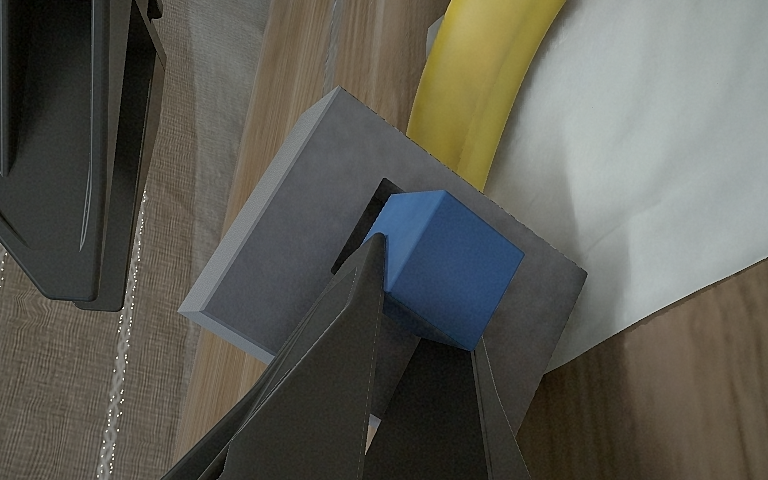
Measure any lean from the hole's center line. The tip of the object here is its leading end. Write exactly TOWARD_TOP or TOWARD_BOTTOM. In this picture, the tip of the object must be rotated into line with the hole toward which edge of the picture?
TOWARD_BOTTOM
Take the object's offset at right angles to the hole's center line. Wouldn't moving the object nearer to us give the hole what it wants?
No
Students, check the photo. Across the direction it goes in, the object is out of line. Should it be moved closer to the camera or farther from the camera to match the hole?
Farther
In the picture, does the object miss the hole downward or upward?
It misses downward in the picture.
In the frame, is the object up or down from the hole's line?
It's down from the line in the frame.
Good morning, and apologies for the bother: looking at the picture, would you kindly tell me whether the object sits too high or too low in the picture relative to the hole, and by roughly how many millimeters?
Too low, by 3.0 mm
